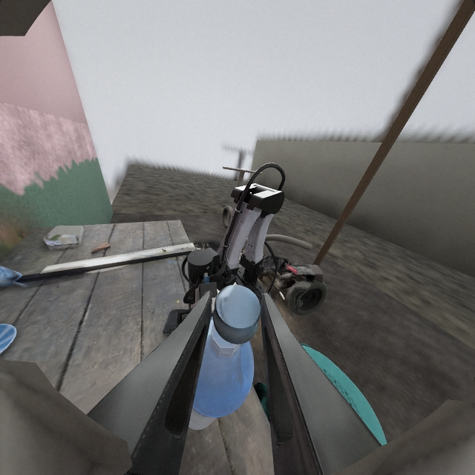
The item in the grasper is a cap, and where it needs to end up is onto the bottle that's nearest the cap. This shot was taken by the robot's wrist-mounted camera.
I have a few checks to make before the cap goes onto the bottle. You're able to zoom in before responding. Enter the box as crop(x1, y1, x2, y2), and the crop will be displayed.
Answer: crop(150, 280, 280, 410)
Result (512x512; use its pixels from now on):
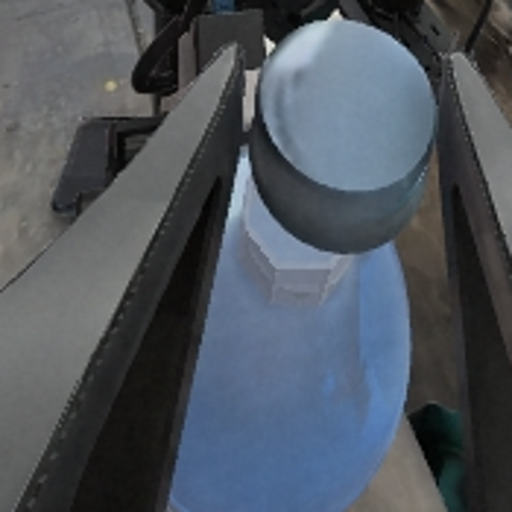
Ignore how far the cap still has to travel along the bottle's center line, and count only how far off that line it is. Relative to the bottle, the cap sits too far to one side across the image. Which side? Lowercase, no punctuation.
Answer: right
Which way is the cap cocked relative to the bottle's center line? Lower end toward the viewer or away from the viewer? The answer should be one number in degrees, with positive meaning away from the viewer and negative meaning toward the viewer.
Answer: 7
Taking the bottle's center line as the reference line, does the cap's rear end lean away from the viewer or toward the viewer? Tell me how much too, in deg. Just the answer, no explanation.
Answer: 7 deg toward
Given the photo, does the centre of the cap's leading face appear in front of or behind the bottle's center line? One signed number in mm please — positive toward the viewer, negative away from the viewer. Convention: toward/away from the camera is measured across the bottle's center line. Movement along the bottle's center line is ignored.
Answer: 4.5
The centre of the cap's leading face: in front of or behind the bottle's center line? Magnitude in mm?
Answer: 4.5 mm in front
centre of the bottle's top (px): x=305, y=199
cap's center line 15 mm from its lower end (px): x=350, y=109
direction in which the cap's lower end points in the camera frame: [-0.15, 0.79, 0.60]
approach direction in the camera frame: [-0.17, 0.85, 0.49]
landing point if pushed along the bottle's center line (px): x=316, y=226
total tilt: 7 deg
